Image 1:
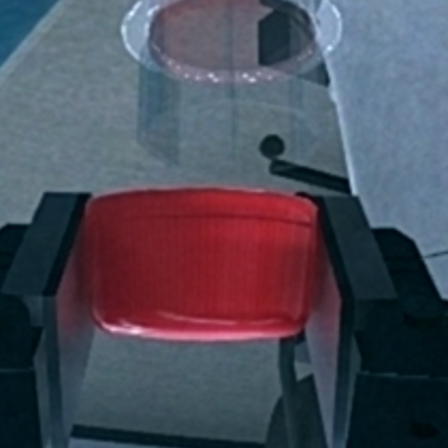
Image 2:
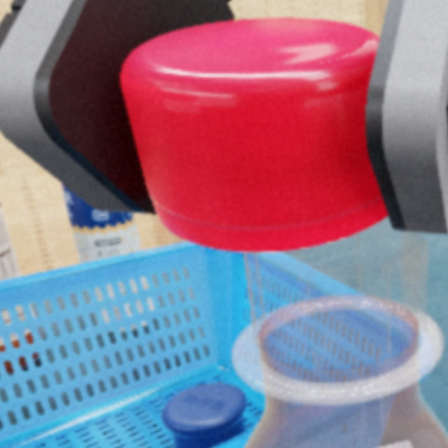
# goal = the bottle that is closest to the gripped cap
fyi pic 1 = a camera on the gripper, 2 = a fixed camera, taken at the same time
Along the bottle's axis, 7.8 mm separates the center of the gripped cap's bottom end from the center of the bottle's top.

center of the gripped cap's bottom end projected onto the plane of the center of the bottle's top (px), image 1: x=201, y=153
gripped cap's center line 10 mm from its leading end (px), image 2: x=274, y=111

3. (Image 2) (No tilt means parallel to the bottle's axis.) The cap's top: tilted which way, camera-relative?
Toward the camera.

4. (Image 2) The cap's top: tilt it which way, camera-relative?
Away from the camera.
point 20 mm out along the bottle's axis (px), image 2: x=327, y=87
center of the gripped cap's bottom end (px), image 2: x=289, y=187
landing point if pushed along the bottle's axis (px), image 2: x=295, y=244

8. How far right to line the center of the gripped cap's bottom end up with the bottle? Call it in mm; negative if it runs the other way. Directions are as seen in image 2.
5.6

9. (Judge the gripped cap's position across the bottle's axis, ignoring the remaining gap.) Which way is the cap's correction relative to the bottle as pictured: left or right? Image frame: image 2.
Right
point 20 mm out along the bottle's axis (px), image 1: x=234, y=280
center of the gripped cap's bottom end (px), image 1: x=201, y=205

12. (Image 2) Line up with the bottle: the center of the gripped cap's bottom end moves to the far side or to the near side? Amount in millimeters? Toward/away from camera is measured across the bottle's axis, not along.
2.2 mm to the far side

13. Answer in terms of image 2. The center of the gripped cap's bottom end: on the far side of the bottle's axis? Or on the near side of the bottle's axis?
near side
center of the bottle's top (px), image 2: x=335, y=236
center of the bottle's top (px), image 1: x=233, y=141
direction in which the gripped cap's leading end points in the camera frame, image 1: [0.00, -0.96, 0.28]
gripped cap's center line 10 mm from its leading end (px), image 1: x=200, y=277
